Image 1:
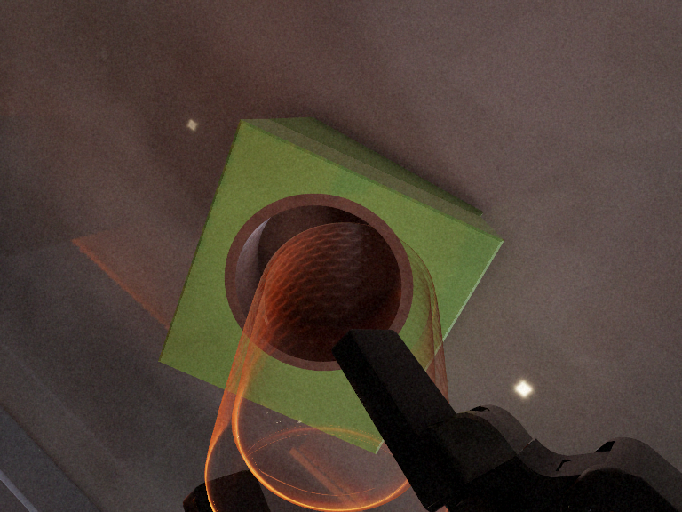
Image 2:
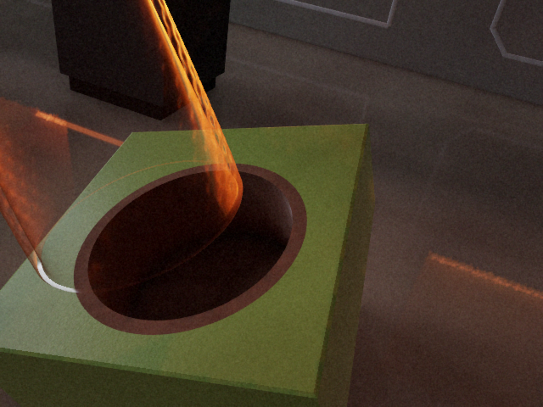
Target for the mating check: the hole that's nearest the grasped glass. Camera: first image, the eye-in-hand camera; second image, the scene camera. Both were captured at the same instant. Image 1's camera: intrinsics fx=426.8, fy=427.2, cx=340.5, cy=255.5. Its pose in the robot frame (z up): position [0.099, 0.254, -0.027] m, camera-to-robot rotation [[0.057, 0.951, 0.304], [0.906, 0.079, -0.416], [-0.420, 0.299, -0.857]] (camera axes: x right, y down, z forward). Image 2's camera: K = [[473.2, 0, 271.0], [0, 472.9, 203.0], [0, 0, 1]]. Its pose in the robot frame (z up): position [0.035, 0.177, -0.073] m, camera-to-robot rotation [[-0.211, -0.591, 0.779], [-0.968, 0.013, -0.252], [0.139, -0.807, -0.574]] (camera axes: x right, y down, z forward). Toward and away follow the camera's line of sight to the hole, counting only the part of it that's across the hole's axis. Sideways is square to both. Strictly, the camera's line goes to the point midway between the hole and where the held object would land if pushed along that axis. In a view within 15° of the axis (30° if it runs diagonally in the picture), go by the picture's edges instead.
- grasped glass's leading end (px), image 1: (346, 305)
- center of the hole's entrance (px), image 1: (317, 288)
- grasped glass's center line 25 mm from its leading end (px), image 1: (343, 337)
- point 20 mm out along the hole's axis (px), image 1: (310, 306)
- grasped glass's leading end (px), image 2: (141, 215)
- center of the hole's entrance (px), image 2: (189, 233)
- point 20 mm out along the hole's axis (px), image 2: (172, 192)
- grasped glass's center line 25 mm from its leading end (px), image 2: (112, 156)
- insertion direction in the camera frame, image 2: [0.20, 0.76, 0.63]
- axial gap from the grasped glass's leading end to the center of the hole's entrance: 11.6 mm
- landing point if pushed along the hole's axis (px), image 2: (152, 238)
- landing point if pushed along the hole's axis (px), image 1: (348, 294)
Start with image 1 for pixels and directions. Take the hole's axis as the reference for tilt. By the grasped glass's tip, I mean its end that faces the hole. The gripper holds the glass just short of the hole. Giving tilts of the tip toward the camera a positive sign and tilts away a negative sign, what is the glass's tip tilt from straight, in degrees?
+5°
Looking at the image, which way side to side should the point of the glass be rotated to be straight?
Right
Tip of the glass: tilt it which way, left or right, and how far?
3° to the right
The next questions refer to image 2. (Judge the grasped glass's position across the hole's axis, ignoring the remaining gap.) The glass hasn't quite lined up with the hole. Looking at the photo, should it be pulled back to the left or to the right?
It should be pulled back to the right.
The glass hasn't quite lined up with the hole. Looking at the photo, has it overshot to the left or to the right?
It has overshot to the left.
